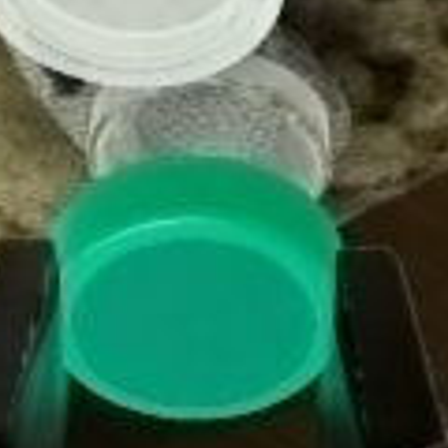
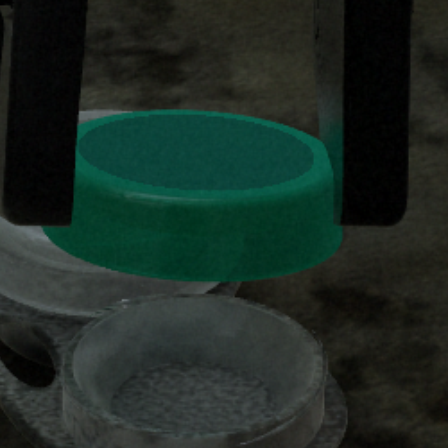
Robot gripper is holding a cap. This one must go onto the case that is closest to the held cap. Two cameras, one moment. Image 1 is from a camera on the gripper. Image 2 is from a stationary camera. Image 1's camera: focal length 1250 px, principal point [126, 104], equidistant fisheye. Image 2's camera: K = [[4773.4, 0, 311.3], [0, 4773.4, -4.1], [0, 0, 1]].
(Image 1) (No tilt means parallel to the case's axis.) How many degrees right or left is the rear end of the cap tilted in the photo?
3° right.
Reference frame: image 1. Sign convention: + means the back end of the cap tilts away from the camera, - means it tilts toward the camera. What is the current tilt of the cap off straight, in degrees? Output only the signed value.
-12
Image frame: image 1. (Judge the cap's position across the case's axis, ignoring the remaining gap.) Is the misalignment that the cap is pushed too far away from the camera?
No
